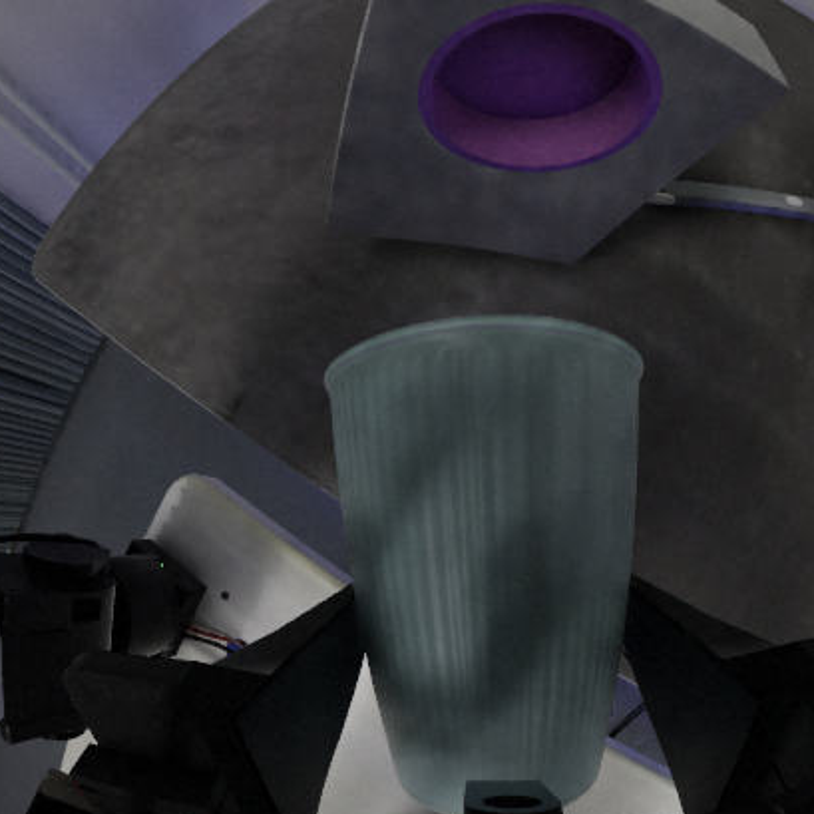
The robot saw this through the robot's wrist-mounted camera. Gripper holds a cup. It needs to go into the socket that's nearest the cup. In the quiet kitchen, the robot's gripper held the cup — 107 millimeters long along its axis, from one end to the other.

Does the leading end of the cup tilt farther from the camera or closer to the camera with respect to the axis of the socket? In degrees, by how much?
0 degrees
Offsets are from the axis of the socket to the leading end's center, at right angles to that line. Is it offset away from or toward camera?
Toward
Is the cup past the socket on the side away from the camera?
No
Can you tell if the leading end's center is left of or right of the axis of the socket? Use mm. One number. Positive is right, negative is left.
-25.9
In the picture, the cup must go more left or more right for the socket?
More right
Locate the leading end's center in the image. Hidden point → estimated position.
x=482, y=377
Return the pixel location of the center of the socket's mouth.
x=540, y=99
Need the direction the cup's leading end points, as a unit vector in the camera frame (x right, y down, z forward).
[-0.04, -1.00, 0.03]
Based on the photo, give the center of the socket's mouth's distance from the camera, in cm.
20.9 cm
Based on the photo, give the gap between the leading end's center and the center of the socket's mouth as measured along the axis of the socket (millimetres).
118.1 mm
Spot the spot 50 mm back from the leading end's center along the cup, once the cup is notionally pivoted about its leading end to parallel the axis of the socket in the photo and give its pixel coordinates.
x=490, y=569
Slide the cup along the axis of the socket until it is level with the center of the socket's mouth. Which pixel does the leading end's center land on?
x=467, y=81
